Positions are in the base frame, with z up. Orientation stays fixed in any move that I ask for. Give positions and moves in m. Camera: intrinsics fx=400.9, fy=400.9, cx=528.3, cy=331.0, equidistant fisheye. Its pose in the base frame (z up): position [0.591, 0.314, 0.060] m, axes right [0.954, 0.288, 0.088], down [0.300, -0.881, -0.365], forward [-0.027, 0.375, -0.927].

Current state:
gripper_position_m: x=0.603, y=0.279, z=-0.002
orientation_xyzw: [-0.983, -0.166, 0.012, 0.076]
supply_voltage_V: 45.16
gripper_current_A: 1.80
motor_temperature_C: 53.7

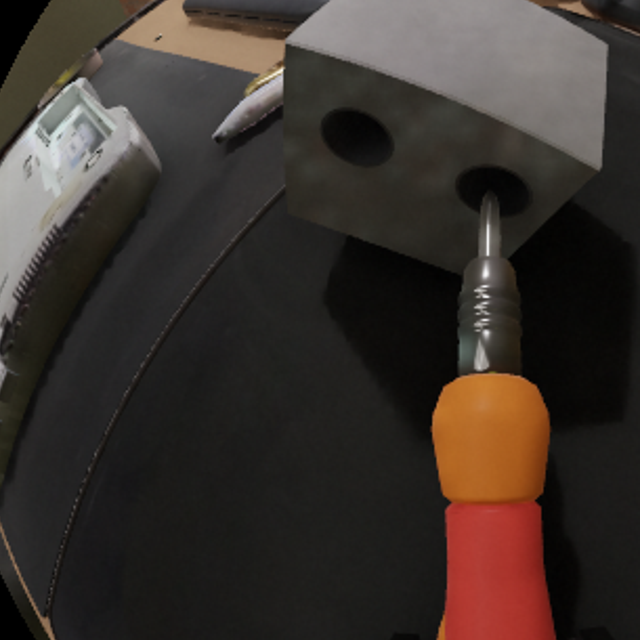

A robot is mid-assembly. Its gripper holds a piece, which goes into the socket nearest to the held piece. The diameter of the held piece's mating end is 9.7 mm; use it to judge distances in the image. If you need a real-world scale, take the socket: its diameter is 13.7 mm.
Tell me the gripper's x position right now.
0.603
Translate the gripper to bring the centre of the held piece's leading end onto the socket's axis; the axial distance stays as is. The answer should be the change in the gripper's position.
x=0.000, y=0.000, z=-0.002
